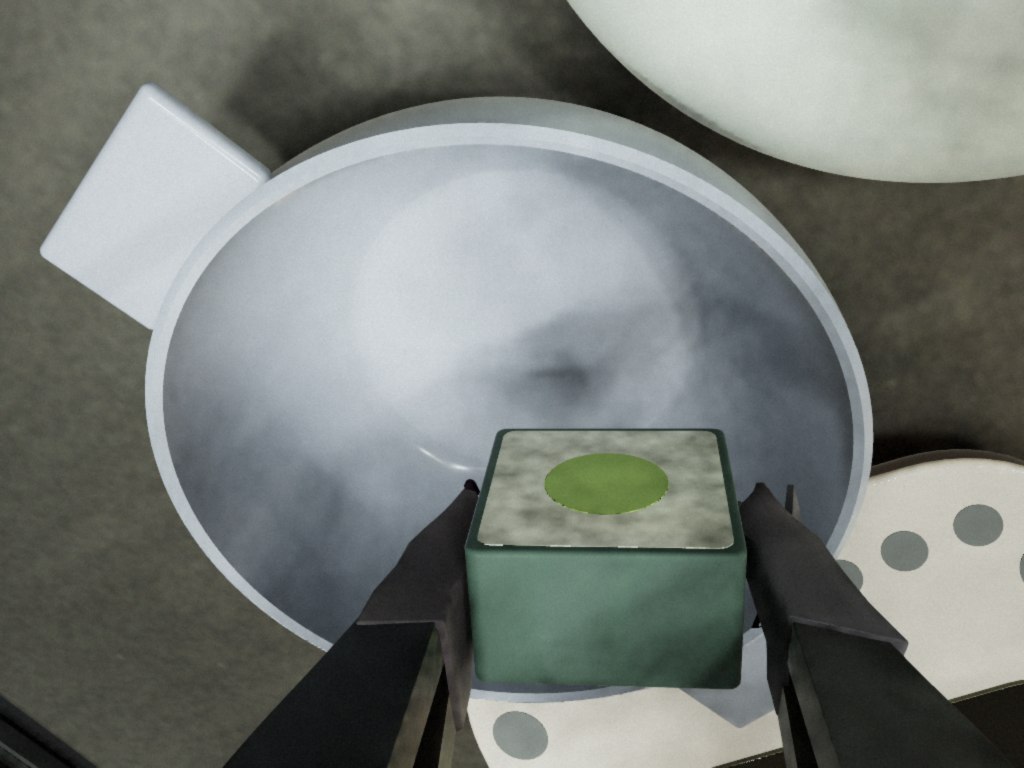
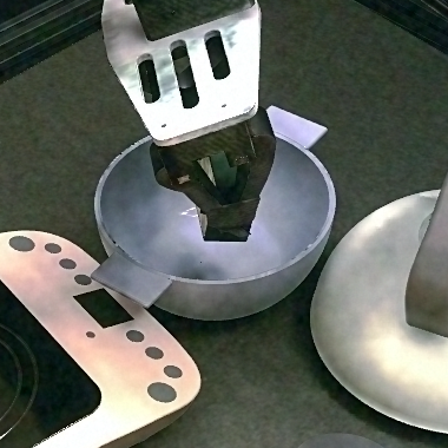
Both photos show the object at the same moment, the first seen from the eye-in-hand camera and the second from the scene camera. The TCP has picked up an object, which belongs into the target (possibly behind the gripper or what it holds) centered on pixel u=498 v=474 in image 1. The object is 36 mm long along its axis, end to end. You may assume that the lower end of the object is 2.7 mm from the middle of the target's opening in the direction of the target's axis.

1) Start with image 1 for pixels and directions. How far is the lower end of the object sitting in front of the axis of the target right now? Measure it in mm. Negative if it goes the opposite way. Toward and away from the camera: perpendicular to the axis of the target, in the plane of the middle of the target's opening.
2.3

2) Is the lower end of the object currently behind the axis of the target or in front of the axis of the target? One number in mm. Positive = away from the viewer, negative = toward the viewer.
-2.3

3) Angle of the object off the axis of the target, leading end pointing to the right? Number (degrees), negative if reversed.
2

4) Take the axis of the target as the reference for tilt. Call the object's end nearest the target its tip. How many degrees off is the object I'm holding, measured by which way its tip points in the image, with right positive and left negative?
2°

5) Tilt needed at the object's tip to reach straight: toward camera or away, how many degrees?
Toward, 11°

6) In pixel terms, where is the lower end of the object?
[609, 485]

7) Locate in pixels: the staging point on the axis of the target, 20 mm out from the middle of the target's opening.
[485, 558]

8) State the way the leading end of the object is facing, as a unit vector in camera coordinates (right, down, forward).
[0.11, -0.40, 0.91]

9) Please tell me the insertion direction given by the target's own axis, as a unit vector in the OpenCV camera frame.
[0.09, -0.56, 0.82]

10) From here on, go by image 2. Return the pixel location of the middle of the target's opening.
[213, 196]

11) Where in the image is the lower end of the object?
[219, 218]

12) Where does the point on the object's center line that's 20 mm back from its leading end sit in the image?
[226, 187]

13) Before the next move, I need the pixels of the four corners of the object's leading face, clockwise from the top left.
[192, 193], [234, 194], [246, 243], [203, 242]

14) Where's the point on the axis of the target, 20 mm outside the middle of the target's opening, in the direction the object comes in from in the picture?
[213, 167]

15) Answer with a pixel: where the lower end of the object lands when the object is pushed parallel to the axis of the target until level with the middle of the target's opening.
[219, 221]

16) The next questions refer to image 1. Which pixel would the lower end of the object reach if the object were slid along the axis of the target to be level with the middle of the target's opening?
[610, 474]

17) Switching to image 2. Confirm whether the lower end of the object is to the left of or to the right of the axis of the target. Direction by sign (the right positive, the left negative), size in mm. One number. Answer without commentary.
3.0
